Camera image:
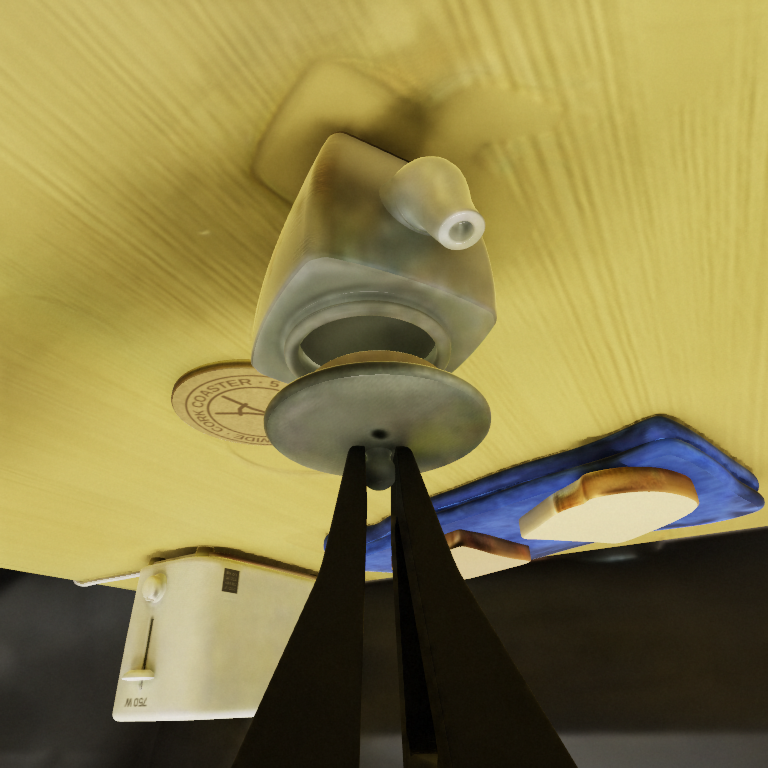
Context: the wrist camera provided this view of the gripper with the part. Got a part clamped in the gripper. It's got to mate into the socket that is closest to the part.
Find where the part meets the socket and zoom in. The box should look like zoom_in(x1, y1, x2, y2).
zoom_in(200, 220, 550, 570)
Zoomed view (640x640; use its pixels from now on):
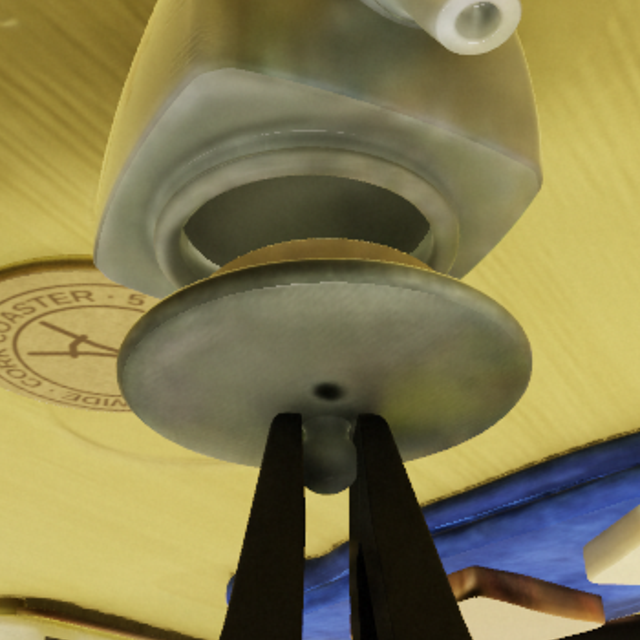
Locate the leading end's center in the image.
(323,312)
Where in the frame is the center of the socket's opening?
(308,259)
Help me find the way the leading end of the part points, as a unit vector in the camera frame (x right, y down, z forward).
[-0.03, -0.84, 0.54]
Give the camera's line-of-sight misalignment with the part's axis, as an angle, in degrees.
57.9°
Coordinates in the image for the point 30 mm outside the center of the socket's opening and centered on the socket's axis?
(310,434)
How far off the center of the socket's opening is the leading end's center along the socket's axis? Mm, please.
15.3 mm
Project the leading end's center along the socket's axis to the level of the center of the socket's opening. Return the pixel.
(321,225)
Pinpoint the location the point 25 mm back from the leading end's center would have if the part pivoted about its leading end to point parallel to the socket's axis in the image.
(327,480)
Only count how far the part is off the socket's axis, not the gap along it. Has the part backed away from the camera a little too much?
No
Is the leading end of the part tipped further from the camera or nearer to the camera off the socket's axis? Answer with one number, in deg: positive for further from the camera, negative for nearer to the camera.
+1.4
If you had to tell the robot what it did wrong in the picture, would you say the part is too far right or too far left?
I'd say it's too far right.
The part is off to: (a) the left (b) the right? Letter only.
b
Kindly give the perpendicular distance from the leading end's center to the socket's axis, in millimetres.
9.2 mm
